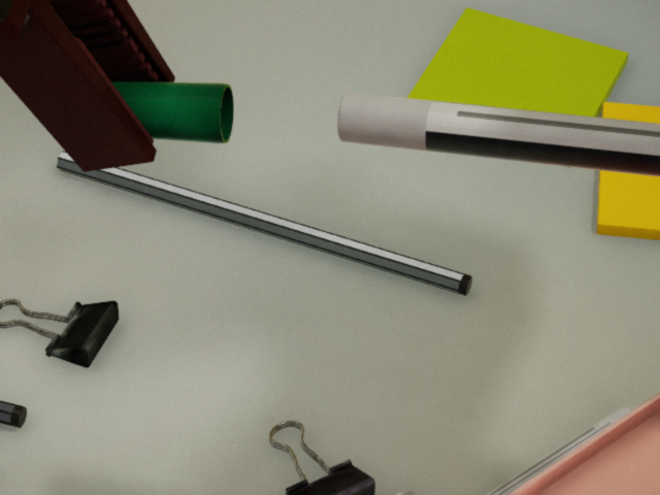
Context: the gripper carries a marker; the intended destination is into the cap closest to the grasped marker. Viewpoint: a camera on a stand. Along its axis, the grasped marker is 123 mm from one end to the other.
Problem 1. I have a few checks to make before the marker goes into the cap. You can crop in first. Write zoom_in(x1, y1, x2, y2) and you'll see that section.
zoom_in(130, 0, 490, 360)
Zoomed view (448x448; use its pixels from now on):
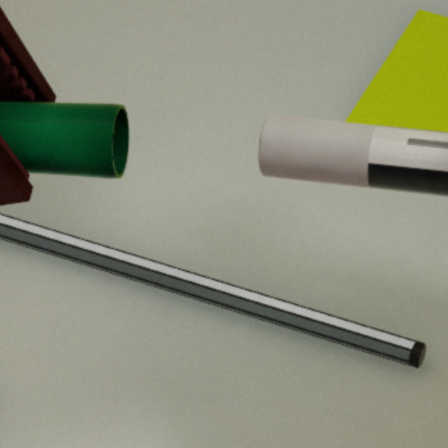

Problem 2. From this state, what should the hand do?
Tilt the marker's back end 3° toward the top of the picture and 4° further from the camera, pivoting on its leading end. Shift the marker 0.6 mm toward the bottom of the picture and 2.3 mm nearer to the camera. Then slide it straight in.

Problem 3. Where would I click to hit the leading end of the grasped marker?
(265, 145)

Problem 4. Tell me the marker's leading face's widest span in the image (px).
62 px

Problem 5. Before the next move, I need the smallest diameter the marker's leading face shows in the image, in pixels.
14 px

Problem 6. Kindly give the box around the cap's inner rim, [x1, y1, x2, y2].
[113, 108, 128, 174]

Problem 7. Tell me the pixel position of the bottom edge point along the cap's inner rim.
(119, 175)

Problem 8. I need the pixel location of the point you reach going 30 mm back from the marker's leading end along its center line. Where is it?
(402, 159)

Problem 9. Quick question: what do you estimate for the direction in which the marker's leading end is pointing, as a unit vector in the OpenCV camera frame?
[-0.97, -0.12, 0.23]

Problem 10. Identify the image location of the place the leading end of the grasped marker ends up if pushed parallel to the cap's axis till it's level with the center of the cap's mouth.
(123, 139)
